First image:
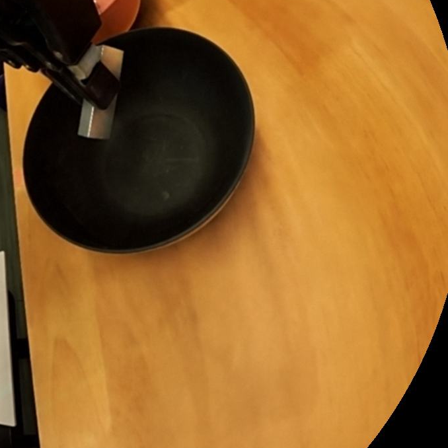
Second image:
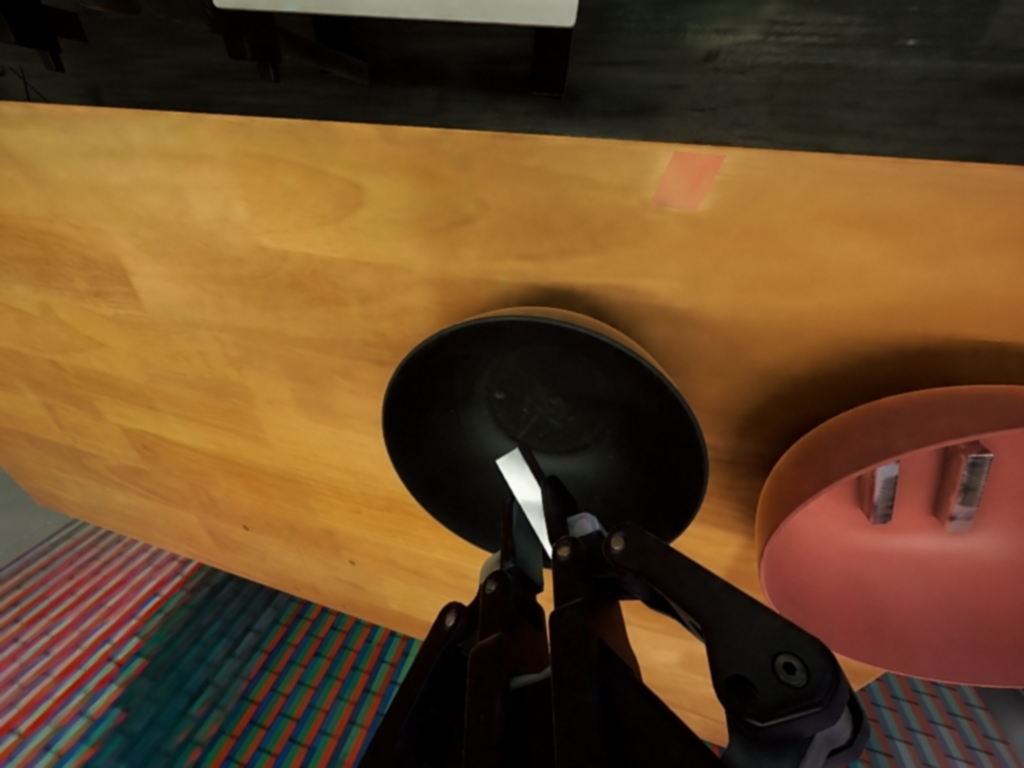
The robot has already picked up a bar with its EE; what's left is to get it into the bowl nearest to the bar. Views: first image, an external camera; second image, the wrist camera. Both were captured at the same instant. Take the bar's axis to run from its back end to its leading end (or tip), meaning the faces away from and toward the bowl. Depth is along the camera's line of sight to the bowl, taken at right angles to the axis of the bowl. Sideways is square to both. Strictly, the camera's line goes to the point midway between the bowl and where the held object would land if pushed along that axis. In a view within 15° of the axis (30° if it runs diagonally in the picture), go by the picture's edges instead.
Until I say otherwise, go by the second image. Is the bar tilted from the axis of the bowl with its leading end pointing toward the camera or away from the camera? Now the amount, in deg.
Away, 31°
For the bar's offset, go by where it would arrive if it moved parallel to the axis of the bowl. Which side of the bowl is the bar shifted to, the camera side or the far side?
The far side, 1.1 mm.
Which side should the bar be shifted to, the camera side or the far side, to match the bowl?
The camera side, 1.1 mm.
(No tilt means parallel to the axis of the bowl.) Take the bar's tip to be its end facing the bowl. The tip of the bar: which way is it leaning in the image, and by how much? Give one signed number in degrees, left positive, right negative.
-6°
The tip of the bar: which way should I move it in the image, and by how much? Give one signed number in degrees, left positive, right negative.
6°
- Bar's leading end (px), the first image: (111, 94)
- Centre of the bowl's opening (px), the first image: (122, 120)
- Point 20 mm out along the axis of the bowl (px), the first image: (109, 104)
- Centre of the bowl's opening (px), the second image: (527, 470)
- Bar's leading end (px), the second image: (544, 499)
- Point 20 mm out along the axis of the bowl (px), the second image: (518, 499)
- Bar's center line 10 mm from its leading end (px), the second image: (541, 505)
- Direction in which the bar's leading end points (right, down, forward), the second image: [0.24, 0.01, 0.97]
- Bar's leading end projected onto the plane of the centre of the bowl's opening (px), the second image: (549, 478)
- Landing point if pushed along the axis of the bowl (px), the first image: (120, 106)
